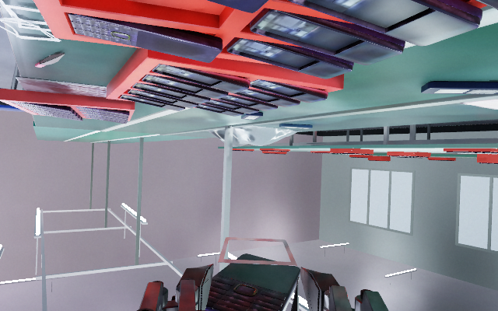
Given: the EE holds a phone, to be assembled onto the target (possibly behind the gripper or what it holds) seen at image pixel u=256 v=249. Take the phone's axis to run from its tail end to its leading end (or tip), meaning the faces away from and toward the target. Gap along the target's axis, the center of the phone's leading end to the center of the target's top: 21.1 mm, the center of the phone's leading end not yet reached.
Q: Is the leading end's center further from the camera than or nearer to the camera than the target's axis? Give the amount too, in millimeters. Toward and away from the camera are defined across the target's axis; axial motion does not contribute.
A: Unclear from this view: probably between 10 mm nearer and 2 mm further. I'd look again from closer, or from another side.
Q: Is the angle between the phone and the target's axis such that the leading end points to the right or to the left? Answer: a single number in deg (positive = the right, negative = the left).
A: 8
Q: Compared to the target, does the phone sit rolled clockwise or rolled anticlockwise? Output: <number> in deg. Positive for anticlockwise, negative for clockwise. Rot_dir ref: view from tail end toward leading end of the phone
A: 15
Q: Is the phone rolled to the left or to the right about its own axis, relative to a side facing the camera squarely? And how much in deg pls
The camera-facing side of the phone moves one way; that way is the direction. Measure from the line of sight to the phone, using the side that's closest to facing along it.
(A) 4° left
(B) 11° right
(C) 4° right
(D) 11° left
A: D
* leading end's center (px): [255, 278]
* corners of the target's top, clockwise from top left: [225, 236], [286, 239], [297, 266], [217, 262]
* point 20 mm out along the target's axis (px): [255, 277]
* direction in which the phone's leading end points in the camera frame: [0.18, -0.98, 0.00]
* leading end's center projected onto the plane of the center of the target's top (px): [256, 249]
